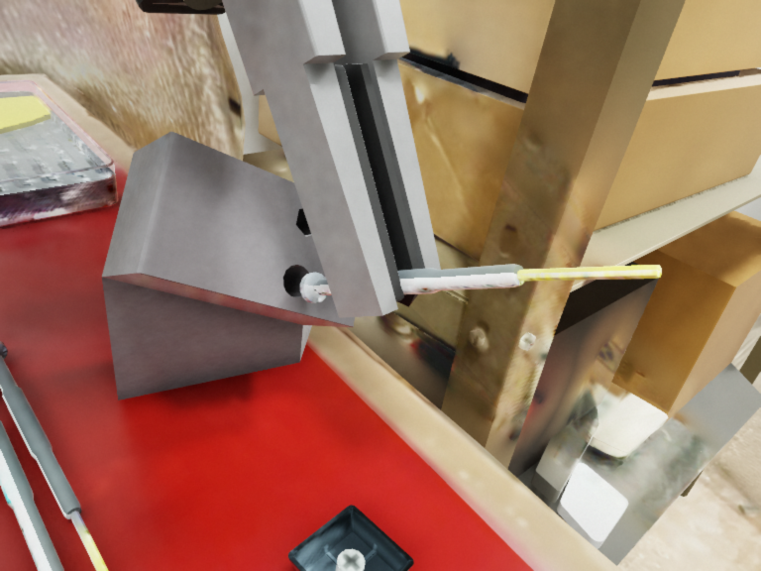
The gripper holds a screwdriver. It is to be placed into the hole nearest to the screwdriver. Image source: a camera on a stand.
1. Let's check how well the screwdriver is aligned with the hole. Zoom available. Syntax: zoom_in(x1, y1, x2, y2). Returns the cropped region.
zoom_in(260, 250, 360, 350)
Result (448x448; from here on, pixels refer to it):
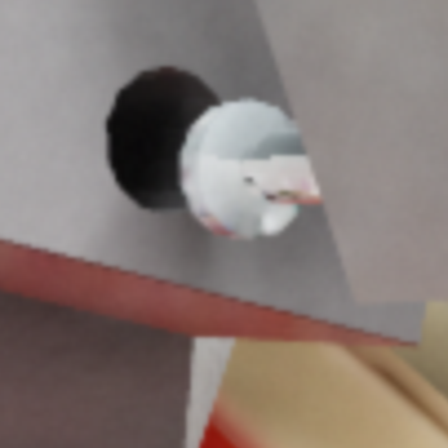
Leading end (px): (232, 170)
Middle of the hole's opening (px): (168, 140)
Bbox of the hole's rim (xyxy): [105, 66, 229, 214]
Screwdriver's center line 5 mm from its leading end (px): (288, 167)
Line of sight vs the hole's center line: 33°
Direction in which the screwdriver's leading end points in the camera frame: [-0.67, 0.03, 0.74]
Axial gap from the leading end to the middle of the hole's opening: 2.7 mm
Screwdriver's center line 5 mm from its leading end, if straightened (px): (287, 168)
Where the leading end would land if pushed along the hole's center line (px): (202, 171)
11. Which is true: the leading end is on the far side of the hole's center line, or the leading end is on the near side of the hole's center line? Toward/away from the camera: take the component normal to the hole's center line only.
Far side
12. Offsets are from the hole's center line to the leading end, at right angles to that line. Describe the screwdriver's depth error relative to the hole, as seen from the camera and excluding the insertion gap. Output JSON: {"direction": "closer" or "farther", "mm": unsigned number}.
{"direction": "farther", "mm": 2.1}
